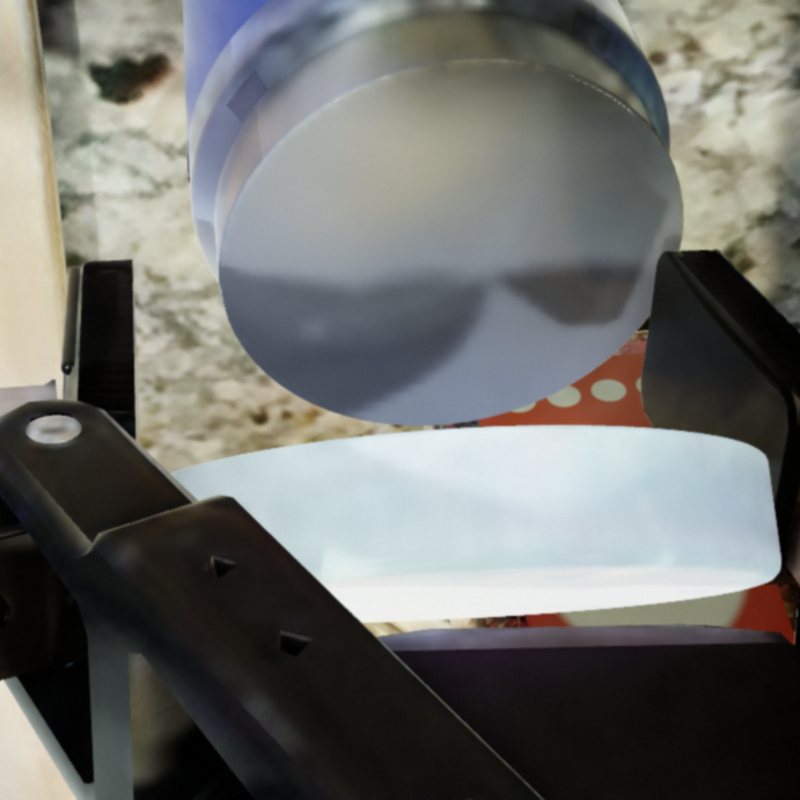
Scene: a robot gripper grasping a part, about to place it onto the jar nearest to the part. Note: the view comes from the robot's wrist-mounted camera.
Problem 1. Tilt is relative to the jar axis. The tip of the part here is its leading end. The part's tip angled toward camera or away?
toward

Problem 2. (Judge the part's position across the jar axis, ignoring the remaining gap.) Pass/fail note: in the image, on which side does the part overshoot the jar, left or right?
Left

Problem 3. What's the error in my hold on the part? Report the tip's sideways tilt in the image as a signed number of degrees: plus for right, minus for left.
9°

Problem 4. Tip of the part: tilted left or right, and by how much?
Right by 9°
